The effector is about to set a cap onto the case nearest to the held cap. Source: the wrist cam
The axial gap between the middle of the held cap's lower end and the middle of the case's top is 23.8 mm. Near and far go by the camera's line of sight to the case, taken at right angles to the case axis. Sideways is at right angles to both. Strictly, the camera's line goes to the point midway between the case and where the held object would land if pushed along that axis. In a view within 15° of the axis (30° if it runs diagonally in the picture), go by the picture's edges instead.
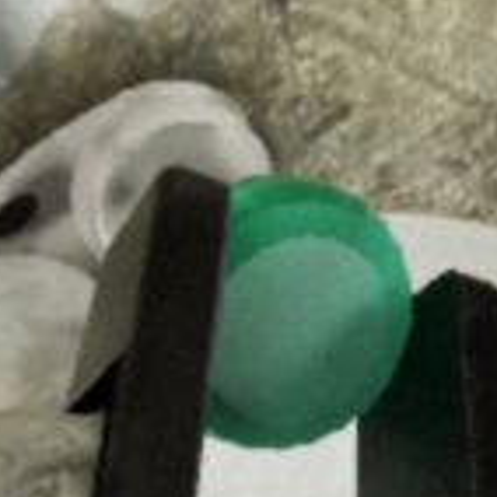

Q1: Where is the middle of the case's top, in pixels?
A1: (184,203)
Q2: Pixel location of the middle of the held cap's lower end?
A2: (271,301)
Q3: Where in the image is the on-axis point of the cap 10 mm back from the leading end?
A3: (299,331)
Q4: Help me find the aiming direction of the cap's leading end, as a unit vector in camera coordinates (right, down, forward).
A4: [-0.40, -0.16, 0.90]
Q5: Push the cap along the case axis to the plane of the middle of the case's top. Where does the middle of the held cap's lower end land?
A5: (196,217)
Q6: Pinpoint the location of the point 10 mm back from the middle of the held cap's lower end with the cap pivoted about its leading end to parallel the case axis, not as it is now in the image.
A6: (310,345)
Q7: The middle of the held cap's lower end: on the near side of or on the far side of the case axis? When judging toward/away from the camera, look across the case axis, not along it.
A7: far side
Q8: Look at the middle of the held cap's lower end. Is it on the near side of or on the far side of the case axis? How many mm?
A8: 3.0 mm to the far side
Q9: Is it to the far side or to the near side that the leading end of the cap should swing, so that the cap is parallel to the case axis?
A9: near side
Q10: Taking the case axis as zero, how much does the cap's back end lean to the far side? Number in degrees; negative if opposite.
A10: -14
